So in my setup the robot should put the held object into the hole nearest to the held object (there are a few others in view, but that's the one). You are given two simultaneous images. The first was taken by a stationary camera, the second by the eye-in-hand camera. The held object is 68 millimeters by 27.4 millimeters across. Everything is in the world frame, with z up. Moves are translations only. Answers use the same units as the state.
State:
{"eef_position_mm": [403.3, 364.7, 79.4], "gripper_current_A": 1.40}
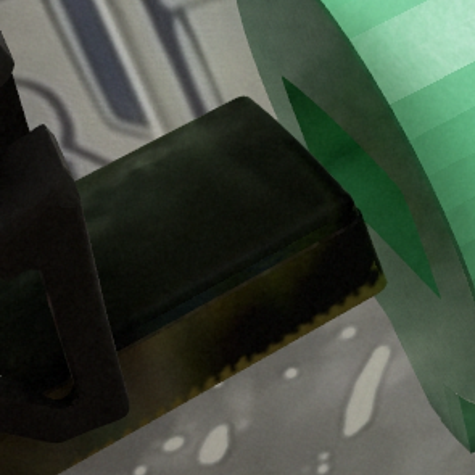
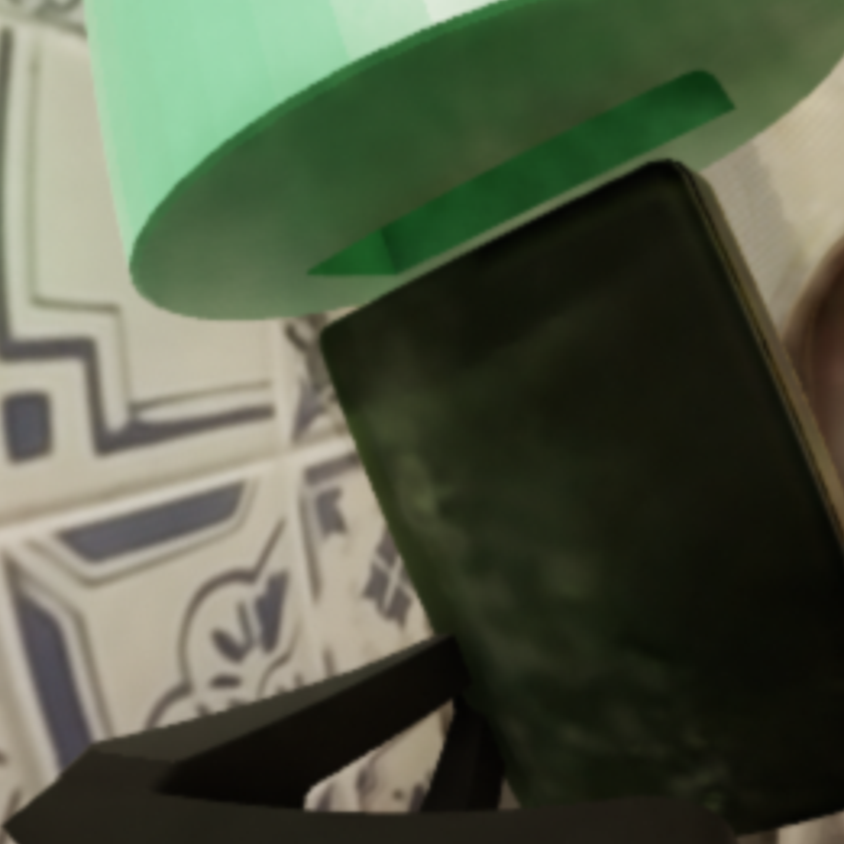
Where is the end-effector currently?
[403.3, 364.7, 79.4]
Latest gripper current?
1.40 A
